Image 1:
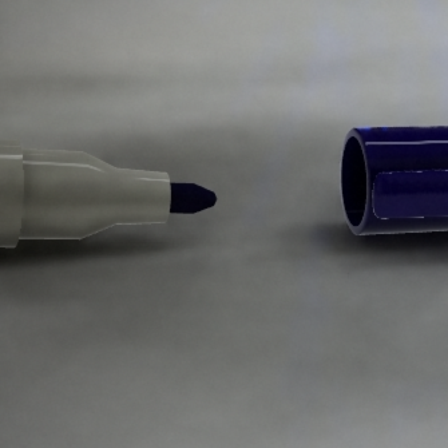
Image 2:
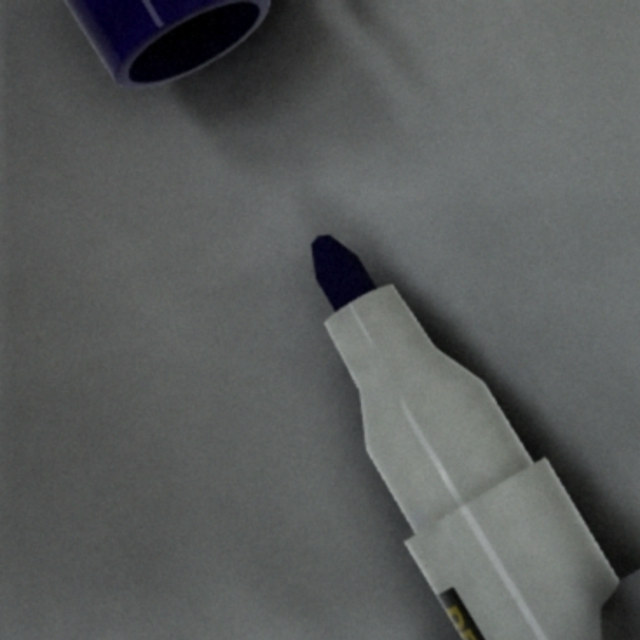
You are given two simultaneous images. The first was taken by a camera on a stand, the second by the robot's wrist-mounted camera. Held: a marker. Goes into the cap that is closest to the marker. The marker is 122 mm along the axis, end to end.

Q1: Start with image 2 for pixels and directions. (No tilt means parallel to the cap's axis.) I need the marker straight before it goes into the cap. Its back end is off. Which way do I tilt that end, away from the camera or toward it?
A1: Away from the camera.
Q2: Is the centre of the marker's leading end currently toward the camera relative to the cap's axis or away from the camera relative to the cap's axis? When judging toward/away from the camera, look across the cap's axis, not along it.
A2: away
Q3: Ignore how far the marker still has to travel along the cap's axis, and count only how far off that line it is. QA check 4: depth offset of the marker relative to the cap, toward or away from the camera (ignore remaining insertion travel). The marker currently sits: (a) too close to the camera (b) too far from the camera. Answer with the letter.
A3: b
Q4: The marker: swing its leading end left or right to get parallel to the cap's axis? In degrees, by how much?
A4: left, 1°
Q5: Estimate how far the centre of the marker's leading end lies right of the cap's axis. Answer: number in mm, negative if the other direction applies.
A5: 0.1
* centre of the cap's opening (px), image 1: (353, 181)
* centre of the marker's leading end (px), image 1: (217, 199)
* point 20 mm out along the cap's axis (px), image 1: (219, 186)
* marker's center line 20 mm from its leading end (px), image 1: (77, 195)
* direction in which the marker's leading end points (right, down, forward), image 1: [0.93, 0.03, 0.35]
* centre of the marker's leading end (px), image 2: (317, 235)
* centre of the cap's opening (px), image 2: (195, 43)
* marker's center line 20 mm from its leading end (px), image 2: (428, 420)
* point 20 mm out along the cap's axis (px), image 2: (313, 231)
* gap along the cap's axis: 20.2 mm
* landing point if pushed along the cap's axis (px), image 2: (199, 48)
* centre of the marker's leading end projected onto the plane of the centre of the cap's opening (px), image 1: (352, 194)
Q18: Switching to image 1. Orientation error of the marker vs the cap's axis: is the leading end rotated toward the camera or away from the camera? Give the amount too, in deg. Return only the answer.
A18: away, 1°
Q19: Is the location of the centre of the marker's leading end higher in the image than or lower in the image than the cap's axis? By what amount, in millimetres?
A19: lower, 1.9 mm
